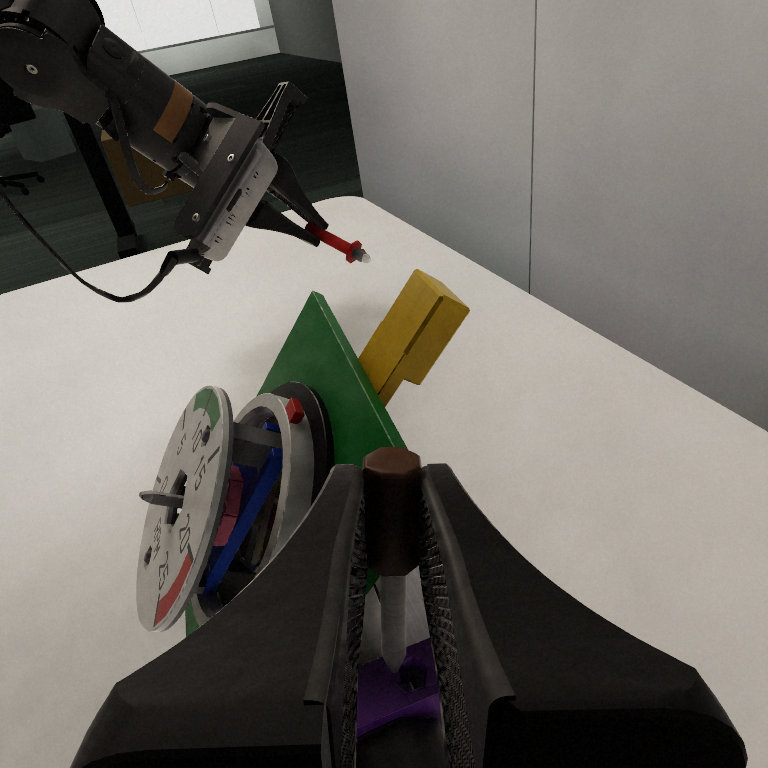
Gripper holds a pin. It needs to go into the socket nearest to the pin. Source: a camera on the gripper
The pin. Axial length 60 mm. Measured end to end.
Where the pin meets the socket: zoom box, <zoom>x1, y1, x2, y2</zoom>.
<zoom>330, 560, 500, 730</zoom>
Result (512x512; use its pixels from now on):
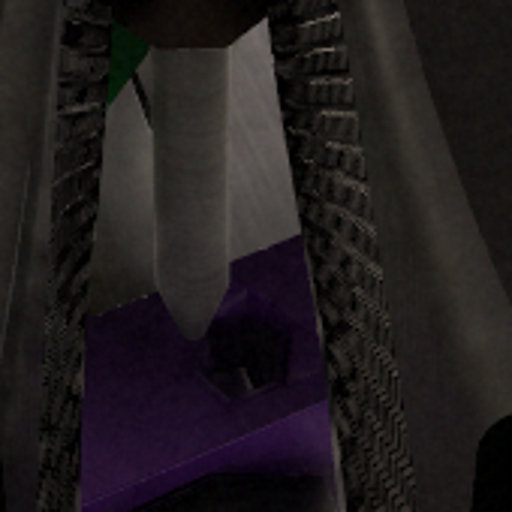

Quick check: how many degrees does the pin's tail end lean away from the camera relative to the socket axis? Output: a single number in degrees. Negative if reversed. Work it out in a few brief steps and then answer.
Lower end at [192, 331]
30 mm back along its center line: [189, 43]
If it were straight, that would be at [137, 123]
The difference has a component of 70.6 px away from the camera
At about 12.0 px/mm, that's 70.6 / 12.0 = 5.9 mm
Its tail end leans asin(5.9 / 30) = 11° that way, so its lower end points towards the camera
So: 11

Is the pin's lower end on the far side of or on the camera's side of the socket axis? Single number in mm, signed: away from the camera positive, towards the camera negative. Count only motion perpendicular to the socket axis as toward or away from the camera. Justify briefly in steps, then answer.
Lower end at [192, 331], socket at [237, 345]
Gap along the axis ≈ 2.4 mm
Pushed straight in, it lands at [196, 345]
Its miss has a component of 11.8 px away from the camera
Scale that way ≈ 12.18 px/mm
Offset = 11.8 / 12.18 = 1.0 mm
So: 1.0

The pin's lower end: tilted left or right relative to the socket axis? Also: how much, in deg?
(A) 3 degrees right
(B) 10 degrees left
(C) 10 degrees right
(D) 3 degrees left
B
